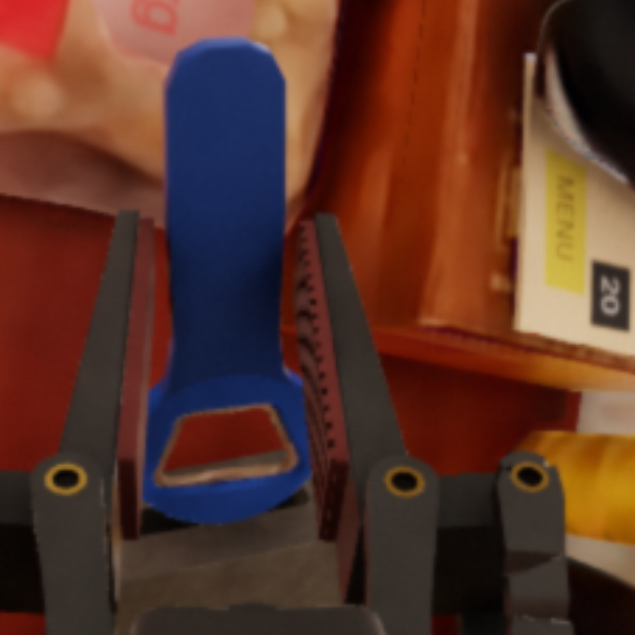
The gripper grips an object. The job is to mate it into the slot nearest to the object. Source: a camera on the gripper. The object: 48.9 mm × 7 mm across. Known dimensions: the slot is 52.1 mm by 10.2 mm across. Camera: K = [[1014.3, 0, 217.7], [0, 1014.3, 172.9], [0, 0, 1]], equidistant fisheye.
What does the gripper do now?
Turn the object 5.9° anticlockwise, as seen from its rear end. Shift the object 2.8 mm to the left and 10.0 mm away from the viewer. Then push it straight in.

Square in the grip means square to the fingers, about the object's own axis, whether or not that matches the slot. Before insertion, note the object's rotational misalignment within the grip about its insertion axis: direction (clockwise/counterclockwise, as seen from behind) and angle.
Counterclockwise, 10.1°

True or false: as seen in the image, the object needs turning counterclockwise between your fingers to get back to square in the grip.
False

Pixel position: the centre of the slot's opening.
[214, 509]

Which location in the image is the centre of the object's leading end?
[225, 516]

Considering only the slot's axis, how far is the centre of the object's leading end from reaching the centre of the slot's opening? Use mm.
6.8 mm

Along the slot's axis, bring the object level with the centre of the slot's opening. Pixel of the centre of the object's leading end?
[224, 535]

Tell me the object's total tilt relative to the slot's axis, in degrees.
1.1°
